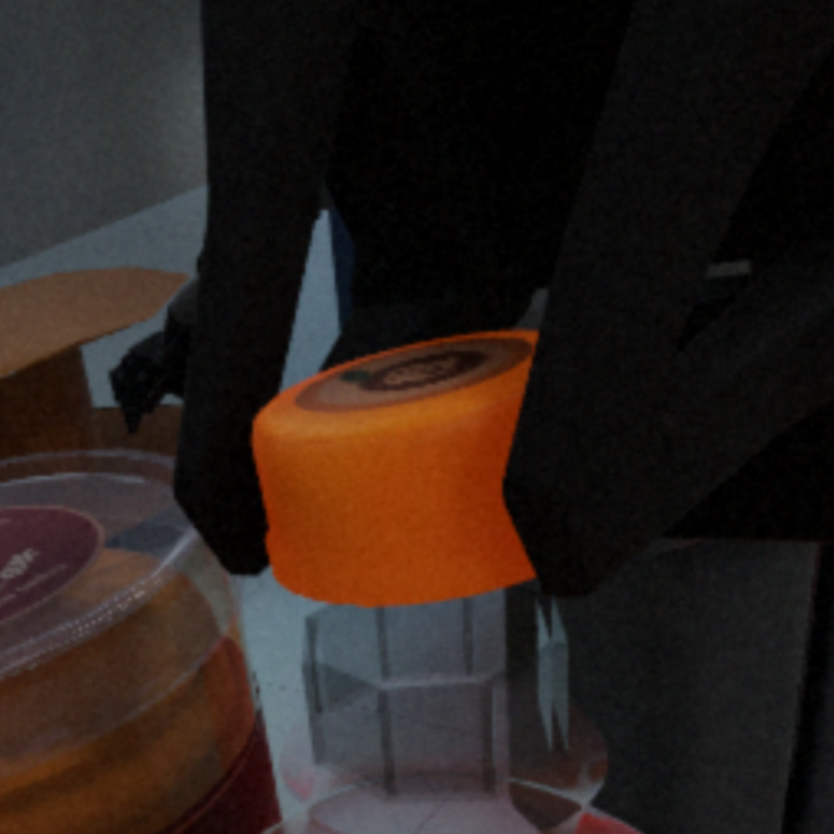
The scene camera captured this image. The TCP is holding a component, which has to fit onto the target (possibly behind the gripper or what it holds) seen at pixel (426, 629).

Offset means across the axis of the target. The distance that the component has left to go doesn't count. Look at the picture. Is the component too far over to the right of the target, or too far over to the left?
right
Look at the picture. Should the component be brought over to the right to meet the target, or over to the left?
left
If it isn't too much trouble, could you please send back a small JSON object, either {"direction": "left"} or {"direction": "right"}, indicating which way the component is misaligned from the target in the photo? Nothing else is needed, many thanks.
{"direction": "right"}
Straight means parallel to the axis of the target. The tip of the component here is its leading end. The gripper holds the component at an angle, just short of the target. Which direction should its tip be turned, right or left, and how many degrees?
Left, 4 degrees
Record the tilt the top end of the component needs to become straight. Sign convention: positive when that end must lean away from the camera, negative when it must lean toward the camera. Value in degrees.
-3°
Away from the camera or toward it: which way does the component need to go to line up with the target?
toward
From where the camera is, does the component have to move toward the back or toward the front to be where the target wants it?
front
